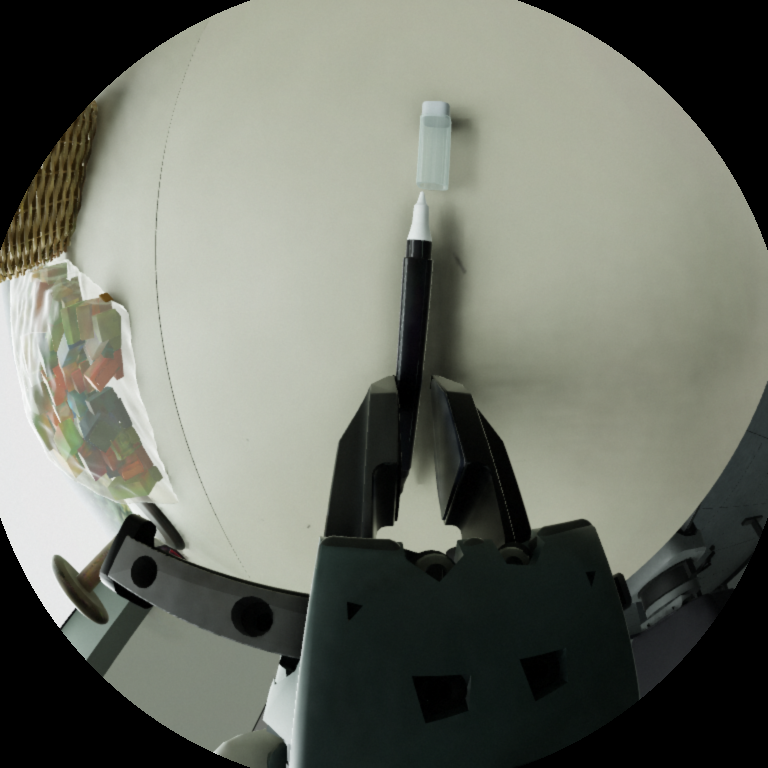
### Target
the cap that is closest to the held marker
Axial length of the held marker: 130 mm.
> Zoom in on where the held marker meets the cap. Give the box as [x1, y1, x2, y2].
[340, 150, 460, 270]
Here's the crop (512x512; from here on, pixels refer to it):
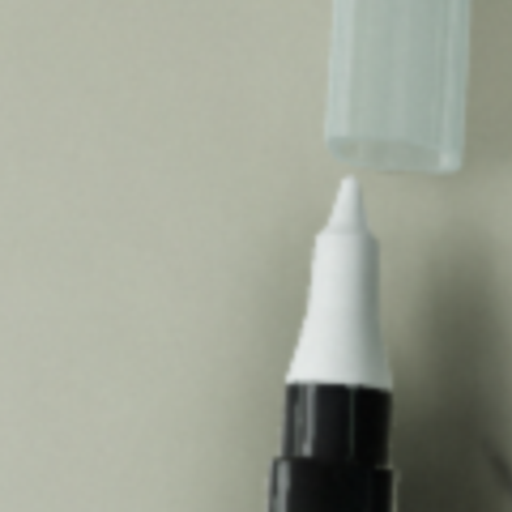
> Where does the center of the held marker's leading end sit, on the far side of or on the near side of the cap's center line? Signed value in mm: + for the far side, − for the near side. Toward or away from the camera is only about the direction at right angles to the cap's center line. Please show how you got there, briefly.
Leading end at [350, 176], cap at [394, 155]
Gap along the axis ≈ 2.7 mm
Pushed straight in, it lands at [353, 144]
Its miss has a component of 6.9 px to the near side
Scale that way ≈ 3.12 px/mm
Offset = 6.9 / 3.12 = 2.2 mm
Answer: -2.2
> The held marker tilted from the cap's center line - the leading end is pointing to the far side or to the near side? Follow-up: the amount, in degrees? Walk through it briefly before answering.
If it were straight, the held marker would be seen about 76° from end-on
It's seen about 75° from end-on
Its rear end leans 76 - 75 = 1° to the near side, so its leading end points to the far side
Answer: Far side, 1°
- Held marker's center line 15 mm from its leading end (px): [341, 358]
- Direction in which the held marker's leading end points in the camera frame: [0.05, -0.91, -0.42]
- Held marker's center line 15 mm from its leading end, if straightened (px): [337, 358]
